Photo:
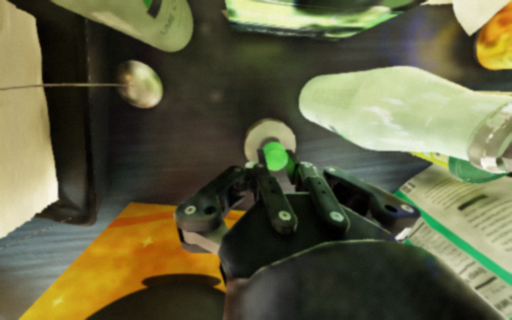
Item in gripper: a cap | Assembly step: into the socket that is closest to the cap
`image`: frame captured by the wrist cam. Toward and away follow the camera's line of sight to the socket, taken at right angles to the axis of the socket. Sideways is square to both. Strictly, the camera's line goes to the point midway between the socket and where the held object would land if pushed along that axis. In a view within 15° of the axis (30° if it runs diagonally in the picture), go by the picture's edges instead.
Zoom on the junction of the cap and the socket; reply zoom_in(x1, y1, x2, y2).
zoom_in(230, 110, 330, 210)
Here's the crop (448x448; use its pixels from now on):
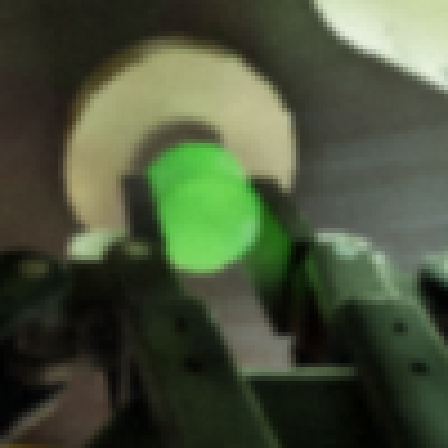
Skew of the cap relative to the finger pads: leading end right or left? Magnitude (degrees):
Left, 1 degree
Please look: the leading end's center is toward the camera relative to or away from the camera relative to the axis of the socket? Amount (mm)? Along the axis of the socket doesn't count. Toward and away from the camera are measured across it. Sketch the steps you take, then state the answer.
Leading end at [192, 190], socket at [181, 168]
Gap along the axis ≈ 11.5 mm
Pushed straight in, it lands at [184, 172]
Its miss has a component of 5.6 px away from the camera
Scale that way ≈ 3.54 px/mm
Offset = 5.6 / 3.54 = 1.6 mm
Answer: Away, 1.6 mm
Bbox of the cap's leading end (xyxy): [140, 141, 243, 235]
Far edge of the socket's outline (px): [201, 209]
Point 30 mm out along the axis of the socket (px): [204, 216]
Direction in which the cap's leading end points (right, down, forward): [-0.08, -0.47, 0.88]
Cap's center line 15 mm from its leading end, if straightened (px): [205, 215]
